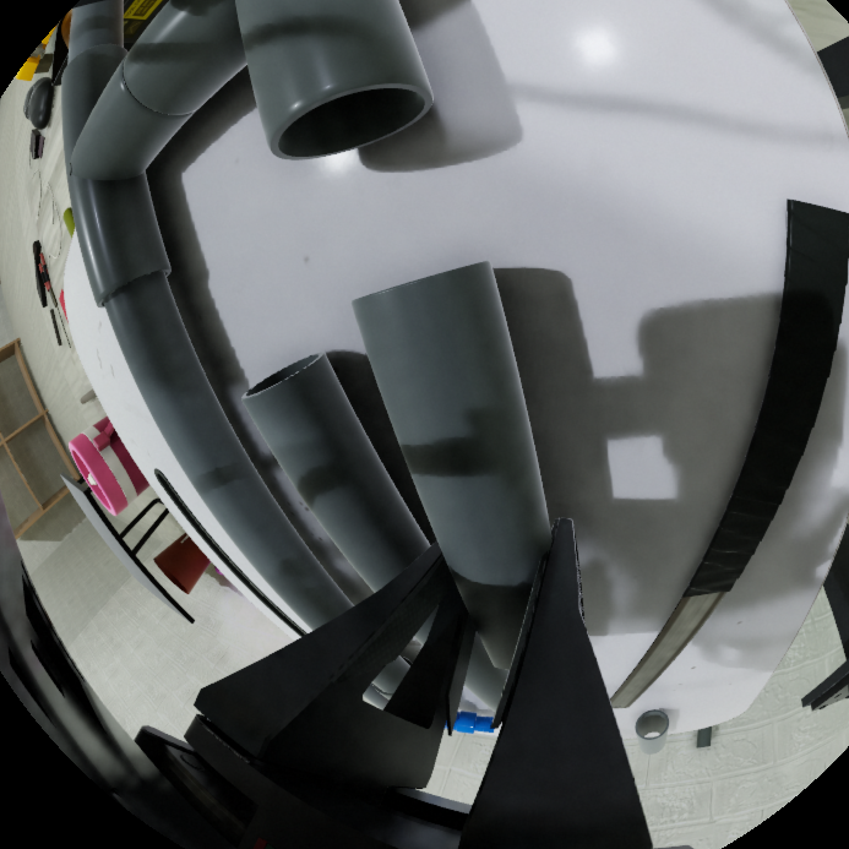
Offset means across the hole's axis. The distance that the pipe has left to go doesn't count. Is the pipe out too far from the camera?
No
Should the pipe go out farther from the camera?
Yes
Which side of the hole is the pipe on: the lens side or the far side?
the lens side
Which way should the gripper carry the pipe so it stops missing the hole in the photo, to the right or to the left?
It should carry it to the left.
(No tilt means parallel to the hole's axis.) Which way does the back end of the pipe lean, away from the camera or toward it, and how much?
Toward the camera, 4.7 degrees.
